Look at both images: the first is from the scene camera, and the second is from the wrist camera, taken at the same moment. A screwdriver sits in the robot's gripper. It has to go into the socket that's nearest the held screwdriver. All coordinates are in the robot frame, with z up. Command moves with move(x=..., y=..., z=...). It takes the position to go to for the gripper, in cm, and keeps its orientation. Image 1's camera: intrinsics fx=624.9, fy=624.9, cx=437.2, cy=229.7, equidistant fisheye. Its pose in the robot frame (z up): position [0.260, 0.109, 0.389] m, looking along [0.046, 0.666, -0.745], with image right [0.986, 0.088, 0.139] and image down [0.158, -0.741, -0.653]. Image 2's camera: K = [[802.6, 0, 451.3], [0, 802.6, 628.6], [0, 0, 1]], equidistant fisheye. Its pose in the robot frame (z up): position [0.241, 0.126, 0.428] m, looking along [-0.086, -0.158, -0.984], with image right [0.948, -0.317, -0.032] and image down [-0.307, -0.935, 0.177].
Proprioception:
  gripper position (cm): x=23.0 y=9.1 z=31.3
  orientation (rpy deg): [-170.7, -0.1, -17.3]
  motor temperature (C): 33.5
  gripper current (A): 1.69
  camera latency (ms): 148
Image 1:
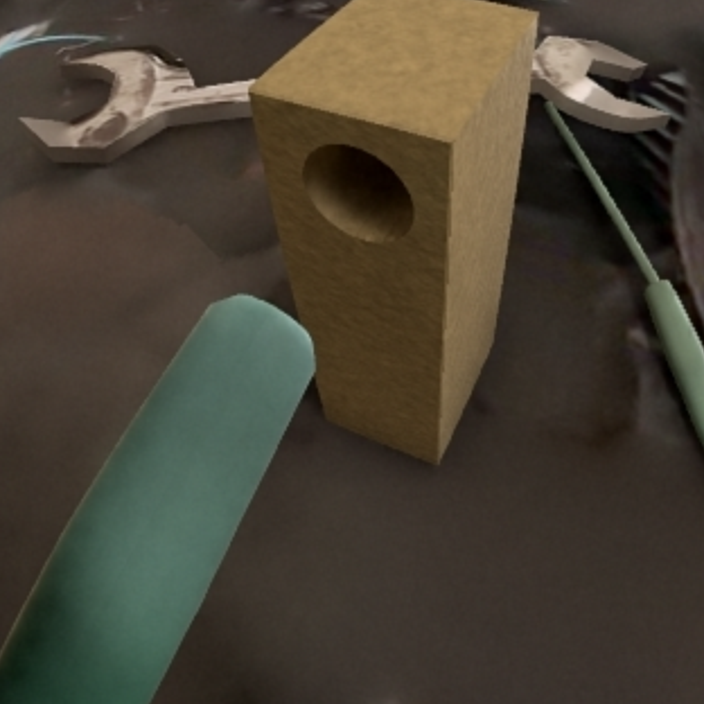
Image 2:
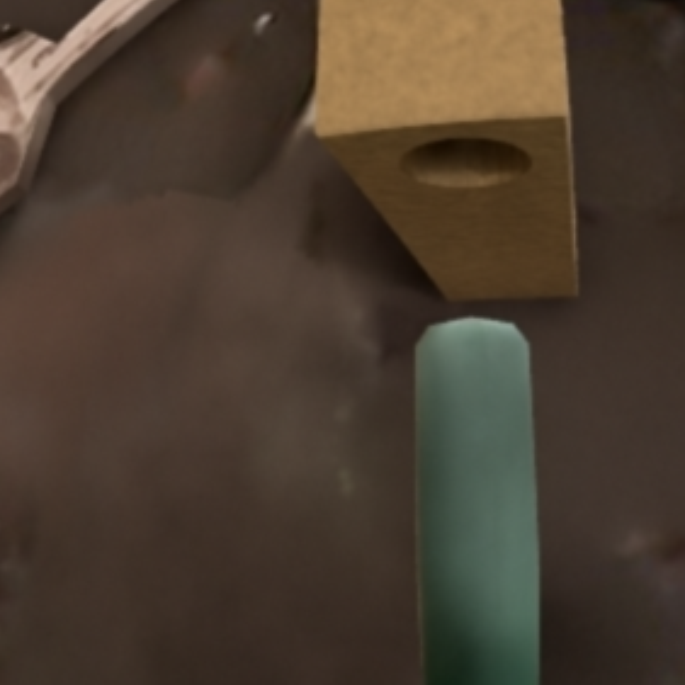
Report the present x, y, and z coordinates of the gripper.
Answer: x=23.0 y=9.1 z=31.3
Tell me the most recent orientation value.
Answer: [-170.7, -0.1, -17.3]
